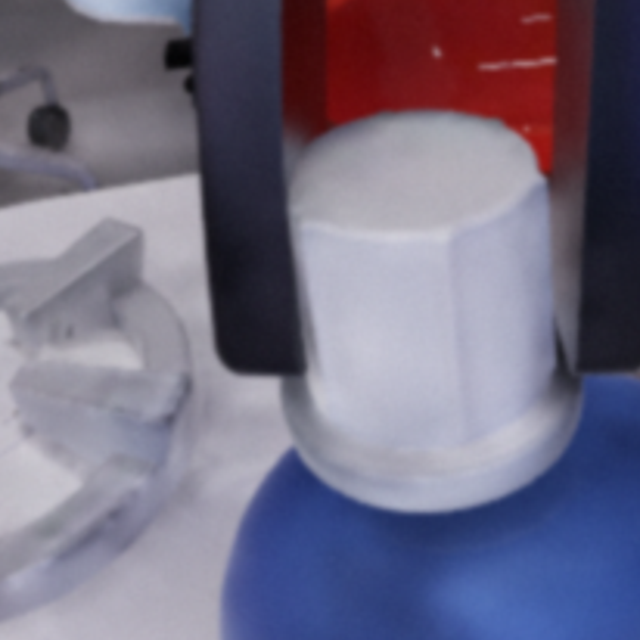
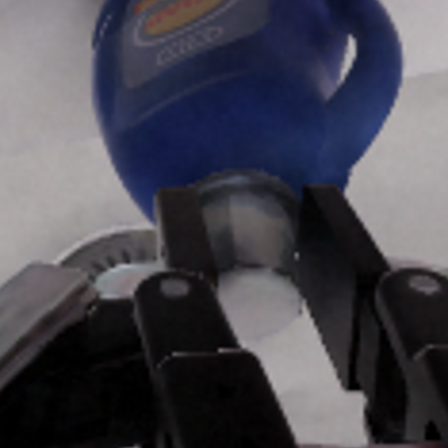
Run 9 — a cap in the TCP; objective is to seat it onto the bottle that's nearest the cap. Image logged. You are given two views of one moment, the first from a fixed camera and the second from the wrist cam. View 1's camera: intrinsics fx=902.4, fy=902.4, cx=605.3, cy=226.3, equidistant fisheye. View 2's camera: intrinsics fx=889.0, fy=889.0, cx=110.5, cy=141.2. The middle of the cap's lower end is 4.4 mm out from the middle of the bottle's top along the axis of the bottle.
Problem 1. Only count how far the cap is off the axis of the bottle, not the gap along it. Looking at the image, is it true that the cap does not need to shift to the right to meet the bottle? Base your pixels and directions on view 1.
No
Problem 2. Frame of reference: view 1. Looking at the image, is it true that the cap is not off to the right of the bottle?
Yes
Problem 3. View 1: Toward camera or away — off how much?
2 mm away from the camera.
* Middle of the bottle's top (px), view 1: (460, 447)
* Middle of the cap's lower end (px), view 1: (434, 401)
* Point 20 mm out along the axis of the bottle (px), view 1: (448, 266)
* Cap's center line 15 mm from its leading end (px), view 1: (418, 262)
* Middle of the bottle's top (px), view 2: (244, 211)
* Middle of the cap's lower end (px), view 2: (237, 219)
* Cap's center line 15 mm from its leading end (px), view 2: (243, 271)
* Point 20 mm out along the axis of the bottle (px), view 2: (256, 279)
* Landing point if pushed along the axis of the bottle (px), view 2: (235, 205)
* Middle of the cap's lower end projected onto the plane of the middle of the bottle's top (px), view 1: (437, 435)
